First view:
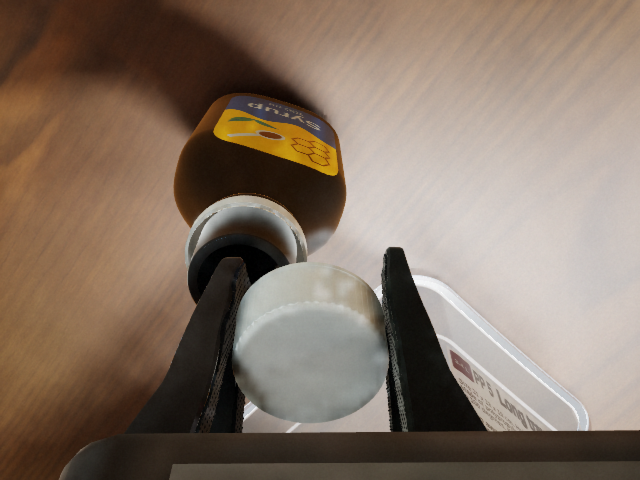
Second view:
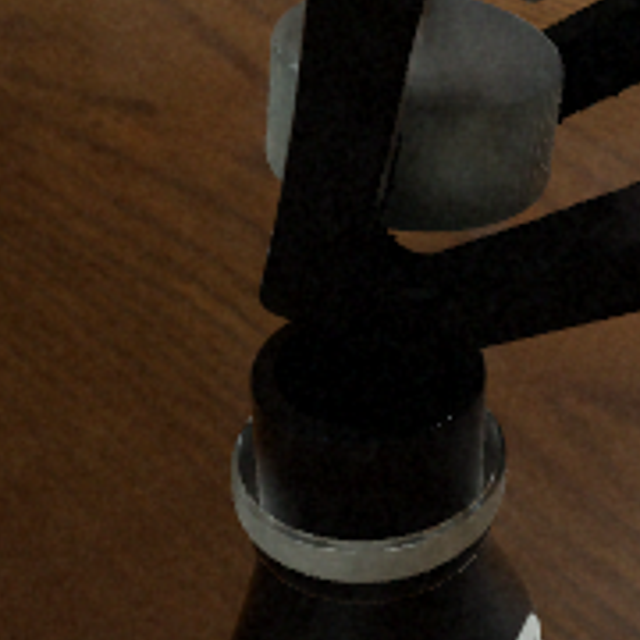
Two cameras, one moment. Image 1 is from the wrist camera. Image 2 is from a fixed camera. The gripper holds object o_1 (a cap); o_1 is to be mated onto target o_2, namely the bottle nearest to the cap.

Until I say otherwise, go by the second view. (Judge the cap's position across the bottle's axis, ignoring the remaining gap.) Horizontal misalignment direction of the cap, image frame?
right
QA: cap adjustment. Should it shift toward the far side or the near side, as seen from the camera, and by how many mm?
Near side, 15.5 mm
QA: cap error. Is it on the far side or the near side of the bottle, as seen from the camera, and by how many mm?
Far side, 15.5 mm
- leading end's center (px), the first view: (310, 324)
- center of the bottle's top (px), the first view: (240, 283)
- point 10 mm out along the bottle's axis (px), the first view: (235, 305)
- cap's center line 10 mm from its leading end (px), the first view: (310, 355)
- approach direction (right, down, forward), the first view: [0.00, -0.42, 0.91]
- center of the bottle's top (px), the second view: (369, 364)
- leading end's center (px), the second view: (411, 156)
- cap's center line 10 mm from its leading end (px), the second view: (419, 74)
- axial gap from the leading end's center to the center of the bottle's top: 16.8 mm
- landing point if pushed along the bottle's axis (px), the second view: (411, 280)
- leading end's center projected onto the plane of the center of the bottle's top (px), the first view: (311, 285)
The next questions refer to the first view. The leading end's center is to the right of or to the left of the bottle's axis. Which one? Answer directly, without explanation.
right
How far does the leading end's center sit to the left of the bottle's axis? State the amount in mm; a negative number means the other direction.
-16.1
